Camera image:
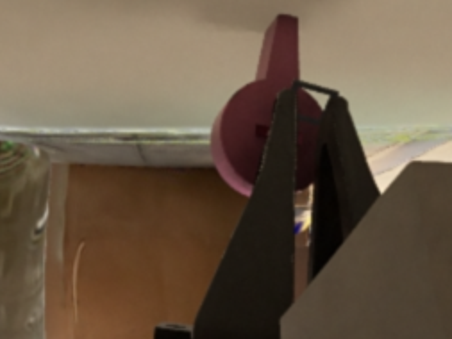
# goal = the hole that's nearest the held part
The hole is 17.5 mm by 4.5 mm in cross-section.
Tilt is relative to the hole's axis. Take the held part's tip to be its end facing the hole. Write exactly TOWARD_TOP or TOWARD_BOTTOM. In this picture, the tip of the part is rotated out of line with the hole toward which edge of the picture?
TOWARD_BOTTOM

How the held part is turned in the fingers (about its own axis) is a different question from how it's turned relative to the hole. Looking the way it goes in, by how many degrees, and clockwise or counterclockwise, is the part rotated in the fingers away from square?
It's rotated 9.7° clockwise away from square.

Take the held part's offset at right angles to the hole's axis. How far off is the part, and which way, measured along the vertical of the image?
2.7 mm toward the top

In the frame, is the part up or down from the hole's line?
It's up from the line in the frame.

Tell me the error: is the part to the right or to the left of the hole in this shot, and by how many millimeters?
To the right, 4.1 millimeters

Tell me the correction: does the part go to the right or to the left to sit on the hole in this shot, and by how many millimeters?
To the left, 4.1 millimeters

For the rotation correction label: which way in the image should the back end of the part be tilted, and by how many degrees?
Right, 11.4°

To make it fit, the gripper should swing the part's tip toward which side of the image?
Left

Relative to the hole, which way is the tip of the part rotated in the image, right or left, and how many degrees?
Right, 11.4 degrees

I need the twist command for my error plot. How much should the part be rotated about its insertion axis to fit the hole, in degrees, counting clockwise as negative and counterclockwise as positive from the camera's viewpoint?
11.7°

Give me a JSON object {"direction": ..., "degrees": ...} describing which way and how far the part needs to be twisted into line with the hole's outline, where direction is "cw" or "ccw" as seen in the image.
{"direction": "ccw", "degrees": 11.7}
